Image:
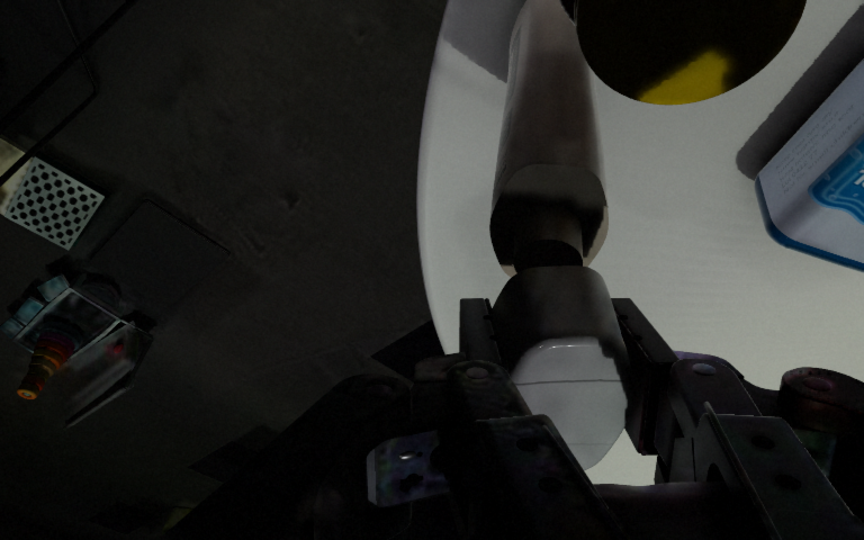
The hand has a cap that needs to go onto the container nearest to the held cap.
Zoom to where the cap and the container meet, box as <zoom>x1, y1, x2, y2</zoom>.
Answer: <zoom>410, 200, 700, 490</zoom>
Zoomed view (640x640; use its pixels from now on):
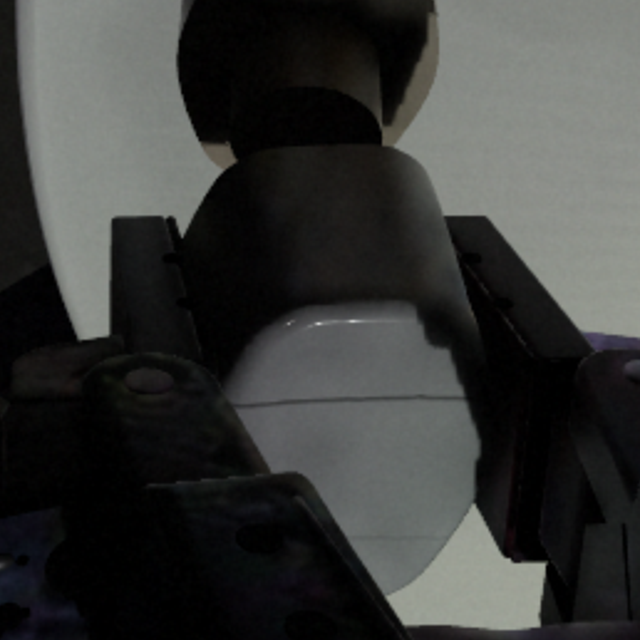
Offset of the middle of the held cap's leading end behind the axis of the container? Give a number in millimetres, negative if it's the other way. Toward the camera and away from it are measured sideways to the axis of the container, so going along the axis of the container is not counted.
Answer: +2.7
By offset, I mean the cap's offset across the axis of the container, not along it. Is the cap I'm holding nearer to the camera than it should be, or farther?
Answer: It's farther than it should be.
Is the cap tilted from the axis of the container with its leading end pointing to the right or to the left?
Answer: left
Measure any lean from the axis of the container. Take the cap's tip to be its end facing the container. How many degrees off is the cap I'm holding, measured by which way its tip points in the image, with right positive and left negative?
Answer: -10°
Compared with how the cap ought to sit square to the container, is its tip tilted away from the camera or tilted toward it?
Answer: Away from the camera
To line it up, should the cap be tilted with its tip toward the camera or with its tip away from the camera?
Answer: Tilt it 9° with its tip toward the camera.
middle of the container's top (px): x=306, y=139
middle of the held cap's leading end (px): x=305, y=306
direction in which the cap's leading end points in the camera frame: [-0.03, -0.62, 0.78]
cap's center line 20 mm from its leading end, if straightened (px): x=303, y=467
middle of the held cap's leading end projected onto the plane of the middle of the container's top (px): x=307, y=154
